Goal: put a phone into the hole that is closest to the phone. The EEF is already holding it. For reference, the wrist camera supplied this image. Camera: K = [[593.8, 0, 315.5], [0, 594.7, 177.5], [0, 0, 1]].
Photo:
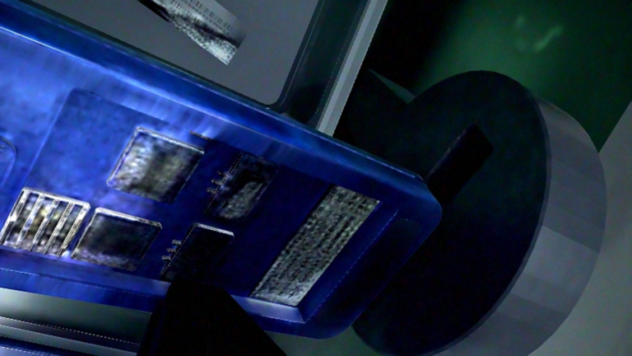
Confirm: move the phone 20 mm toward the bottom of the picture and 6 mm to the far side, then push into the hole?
No. That move goes the wrong way. Swing the phone's rear end 3 degrees toward the top of the picture and 9 degrees to the far side, pivoting on its leading end. Shift the phone 20 mm toward the top of the picture and 6 mm to the far side. Then push it straight in.
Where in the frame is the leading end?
[383, 263]
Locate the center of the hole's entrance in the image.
[422, 206]
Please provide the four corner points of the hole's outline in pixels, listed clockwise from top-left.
[471, 119], [495, 147], [375, 289], [362, 255]
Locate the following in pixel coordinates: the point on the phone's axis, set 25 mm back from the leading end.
[316, 244]
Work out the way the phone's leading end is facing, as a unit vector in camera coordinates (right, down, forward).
[0.76, 0.28, 0.58]
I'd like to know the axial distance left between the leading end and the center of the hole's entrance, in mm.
10 mm
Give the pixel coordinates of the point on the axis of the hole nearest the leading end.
[396, 195]
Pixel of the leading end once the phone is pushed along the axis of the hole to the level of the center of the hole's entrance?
[410, 273]
